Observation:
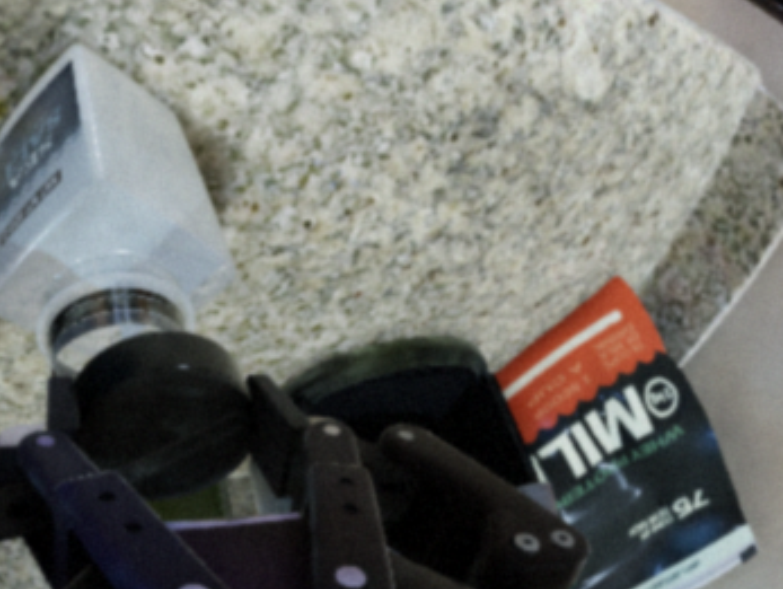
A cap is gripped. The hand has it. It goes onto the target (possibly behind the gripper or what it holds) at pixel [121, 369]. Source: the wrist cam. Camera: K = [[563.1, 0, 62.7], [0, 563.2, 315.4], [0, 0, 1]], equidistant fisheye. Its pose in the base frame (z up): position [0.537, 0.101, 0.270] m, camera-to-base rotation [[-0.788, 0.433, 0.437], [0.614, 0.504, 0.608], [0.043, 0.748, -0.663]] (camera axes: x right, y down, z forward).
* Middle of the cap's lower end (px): (157, 400)
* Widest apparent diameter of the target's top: 148 px
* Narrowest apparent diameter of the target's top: 86 px
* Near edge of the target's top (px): (112, 321)
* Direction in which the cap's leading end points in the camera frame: [-0.01, -0.58, 0.82]
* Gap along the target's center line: 16 mm
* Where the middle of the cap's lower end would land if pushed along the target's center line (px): (150, 359)
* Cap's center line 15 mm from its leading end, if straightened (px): (164, 442)

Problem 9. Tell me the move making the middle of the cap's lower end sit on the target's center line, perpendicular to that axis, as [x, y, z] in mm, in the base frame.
[10.2, -2.2, 0.0]

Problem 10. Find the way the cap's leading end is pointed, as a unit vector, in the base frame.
[0.11, 0.20, -0.97]

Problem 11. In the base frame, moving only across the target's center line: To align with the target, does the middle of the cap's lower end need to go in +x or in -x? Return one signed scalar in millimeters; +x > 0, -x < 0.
10

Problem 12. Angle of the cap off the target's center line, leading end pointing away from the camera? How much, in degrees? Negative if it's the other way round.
13

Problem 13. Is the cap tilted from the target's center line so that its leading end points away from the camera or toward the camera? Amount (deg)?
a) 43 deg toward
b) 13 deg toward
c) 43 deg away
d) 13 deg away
d

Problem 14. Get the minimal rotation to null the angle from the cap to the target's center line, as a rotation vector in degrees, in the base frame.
[-12, 6, 0]

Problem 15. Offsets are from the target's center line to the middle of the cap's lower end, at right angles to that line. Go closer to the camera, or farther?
Farther.

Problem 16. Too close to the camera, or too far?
Too close.
